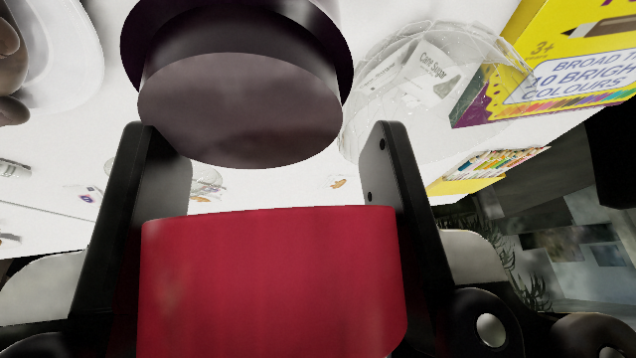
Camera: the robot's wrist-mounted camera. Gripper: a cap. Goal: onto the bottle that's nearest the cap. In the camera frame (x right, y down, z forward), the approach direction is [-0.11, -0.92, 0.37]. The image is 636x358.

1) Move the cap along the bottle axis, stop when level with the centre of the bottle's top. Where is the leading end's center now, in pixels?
[274, 142]

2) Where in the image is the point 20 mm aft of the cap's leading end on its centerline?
[282, 314]

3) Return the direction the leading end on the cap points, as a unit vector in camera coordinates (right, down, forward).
[-0.07, -0.98, 0.19]

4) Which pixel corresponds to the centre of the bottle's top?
[250, 130]

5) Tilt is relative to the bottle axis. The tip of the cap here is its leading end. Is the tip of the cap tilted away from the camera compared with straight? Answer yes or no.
no

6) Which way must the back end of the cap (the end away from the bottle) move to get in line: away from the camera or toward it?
Toward it

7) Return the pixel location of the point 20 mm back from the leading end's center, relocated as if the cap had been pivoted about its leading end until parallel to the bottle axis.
[283, 318]

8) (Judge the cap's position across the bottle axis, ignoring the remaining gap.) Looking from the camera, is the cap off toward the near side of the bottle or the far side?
Far side

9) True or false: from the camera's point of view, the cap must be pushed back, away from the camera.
False

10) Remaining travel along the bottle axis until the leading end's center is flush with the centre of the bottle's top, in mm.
19 mm

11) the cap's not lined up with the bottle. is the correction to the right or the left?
to the left

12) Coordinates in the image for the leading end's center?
[278, 216]
